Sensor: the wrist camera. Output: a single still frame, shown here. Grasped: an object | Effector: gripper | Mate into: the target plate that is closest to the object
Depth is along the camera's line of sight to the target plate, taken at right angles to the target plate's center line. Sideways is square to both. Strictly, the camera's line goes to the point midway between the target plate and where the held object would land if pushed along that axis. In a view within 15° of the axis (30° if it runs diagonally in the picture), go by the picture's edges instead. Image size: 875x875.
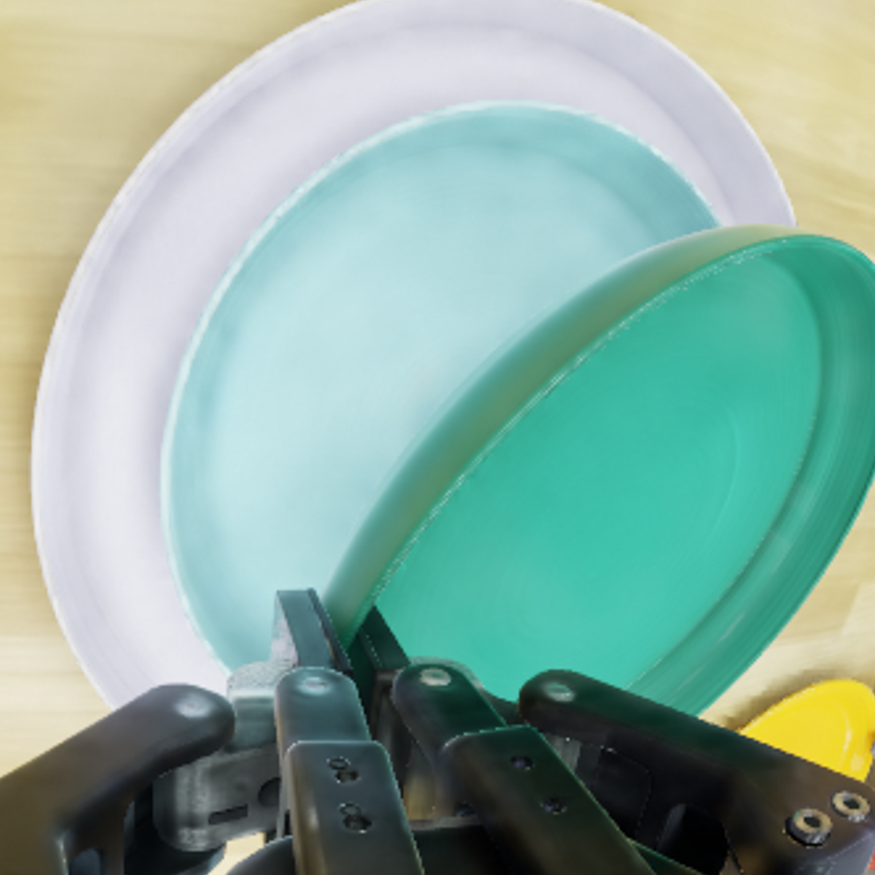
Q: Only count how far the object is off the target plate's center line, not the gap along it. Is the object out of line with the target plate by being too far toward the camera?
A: No
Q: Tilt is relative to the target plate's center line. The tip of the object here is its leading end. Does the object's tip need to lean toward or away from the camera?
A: It needs to lean away from the camera.
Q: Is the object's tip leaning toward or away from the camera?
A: It's leaning toward the camera.
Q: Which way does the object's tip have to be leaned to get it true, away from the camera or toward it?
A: Away
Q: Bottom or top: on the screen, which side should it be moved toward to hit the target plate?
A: top
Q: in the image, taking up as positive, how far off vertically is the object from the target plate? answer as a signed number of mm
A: -1.2 mm
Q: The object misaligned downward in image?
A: Yes
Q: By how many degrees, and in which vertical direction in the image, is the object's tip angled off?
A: 7° up
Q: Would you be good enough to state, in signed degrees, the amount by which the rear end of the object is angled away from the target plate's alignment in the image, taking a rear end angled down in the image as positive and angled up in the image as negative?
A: +7°
